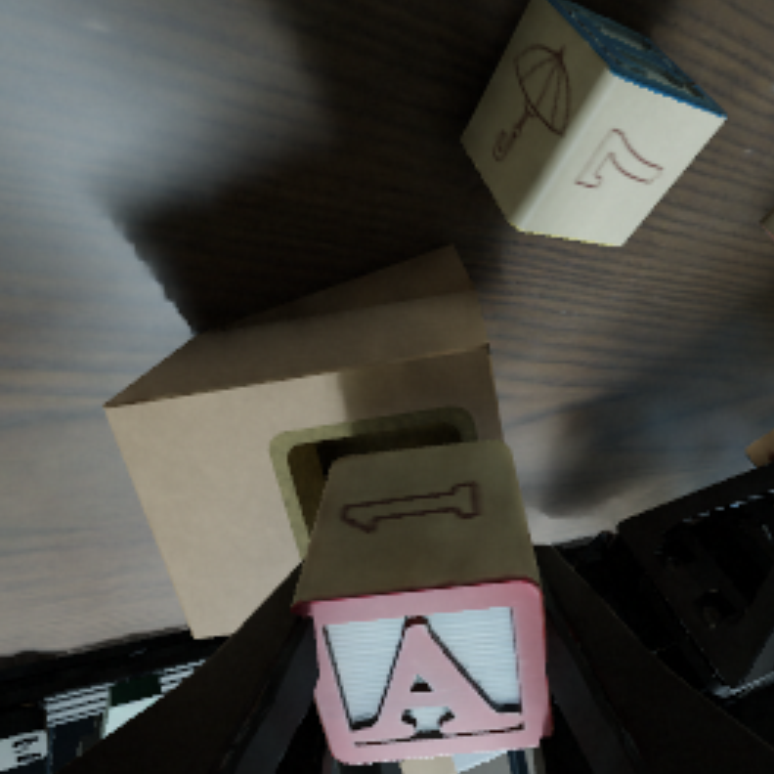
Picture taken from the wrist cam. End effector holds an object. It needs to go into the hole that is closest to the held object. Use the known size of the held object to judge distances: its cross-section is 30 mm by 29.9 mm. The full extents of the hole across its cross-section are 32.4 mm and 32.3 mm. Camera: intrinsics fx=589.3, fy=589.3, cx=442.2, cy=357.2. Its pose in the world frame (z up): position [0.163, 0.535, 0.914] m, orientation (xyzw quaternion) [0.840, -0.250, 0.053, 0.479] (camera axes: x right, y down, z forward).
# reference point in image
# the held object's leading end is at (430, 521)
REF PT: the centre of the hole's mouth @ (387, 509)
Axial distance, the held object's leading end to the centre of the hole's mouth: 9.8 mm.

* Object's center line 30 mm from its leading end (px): (428, 678)
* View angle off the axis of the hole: 34.1°
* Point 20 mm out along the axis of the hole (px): (376, 582)
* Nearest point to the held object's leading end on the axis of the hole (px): (382, 541)
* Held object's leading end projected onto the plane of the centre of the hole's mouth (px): (431, 490)

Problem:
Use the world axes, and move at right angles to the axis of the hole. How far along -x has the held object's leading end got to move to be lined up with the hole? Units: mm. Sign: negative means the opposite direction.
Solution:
9

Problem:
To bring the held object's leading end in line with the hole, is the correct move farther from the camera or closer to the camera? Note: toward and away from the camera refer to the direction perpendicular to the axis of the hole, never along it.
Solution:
Farther

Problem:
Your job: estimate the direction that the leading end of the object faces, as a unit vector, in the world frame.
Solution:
[0.04, -0.59, -0.81]

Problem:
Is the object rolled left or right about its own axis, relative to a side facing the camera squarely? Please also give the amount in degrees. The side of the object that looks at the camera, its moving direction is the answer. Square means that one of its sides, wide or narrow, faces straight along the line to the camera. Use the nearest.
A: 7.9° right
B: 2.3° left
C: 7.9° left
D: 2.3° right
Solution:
C

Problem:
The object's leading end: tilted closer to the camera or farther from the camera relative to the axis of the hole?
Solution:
Closer

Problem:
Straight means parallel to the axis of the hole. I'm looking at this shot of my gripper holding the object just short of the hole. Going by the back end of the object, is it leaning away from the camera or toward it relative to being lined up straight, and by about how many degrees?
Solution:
Away from the camera, 4.1°

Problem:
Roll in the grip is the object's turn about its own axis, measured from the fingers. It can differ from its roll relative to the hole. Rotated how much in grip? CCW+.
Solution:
+7.1°

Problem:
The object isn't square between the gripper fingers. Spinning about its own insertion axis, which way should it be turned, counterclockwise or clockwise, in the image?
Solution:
clockwise

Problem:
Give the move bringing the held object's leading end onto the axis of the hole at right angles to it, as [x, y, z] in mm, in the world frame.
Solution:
[-9.3, 0.3, -0.4]
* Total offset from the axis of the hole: 9 mm
